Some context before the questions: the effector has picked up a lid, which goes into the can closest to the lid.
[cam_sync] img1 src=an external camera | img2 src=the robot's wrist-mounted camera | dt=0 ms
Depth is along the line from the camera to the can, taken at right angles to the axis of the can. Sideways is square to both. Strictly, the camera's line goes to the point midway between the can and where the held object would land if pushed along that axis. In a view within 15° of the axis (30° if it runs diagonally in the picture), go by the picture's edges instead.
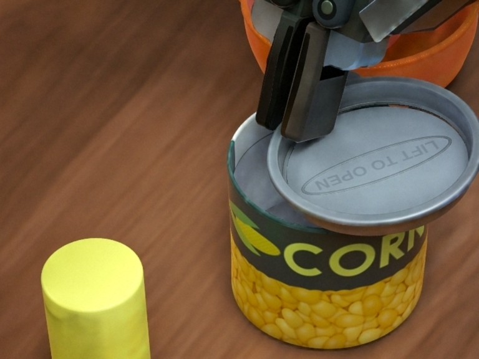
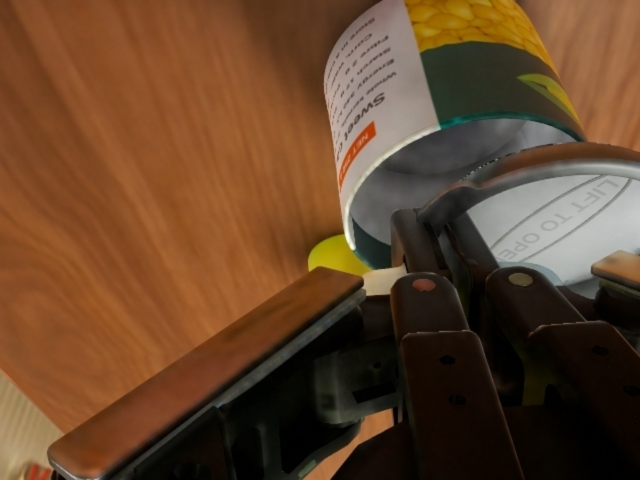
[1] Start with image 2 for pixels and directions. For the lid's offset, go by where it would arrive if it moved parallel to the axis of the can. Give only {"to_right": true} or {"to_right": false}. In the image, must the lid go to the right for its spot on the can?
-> {"to_right": false}
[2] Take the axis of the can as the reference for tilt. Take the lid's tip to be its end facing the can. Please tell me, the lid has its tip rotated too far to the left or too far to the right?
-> Too far to the right.
